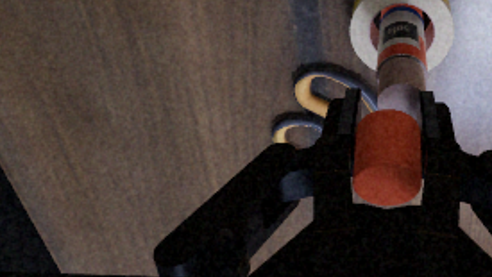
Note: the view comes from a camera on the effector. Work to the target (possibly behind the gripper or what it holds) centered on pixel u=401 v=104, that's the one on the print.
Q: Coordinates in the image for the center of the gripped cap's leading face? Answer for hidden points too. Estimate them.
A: [388, 131]

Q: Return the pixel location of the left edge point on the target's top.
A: [376, 103]

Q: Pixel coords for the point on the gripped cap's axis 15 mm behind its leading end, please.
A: [387, 158]

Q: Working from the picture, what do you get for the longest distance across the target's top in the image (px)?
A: 50

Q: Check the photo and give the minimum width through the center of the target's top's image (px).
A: 40

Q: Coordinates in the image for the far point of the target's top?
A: [401, 123]

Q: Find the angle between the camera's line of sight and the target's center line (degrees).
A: 36

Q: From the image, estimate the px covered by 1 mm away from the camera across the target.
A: 1.7

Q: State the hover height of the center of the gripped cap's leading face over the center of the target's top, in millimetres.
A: 24.6

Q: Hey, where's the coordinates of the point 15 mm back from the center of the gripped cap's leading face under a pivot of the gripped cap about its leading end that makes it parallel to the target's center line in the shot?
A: [387, 155]

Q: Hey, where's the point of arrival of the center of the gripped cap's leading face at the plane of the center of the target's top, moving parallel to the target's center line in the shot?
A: [389, 98]

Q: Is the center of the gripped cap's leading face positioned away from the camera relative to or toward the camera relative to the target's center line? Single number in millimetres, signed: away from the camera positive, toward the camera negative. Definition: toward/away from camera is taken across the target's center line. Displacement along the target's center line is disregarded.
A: -3.3

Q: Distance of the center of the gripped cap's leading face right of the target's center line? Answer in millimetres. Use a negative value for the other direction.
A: -5.9

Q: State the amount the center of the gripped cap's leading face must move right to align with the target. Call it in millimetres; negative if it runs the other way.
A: 5.9

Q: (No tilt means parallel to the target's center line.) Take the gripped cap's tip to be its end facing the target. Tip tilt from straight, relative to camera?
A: 7° toward the camera.
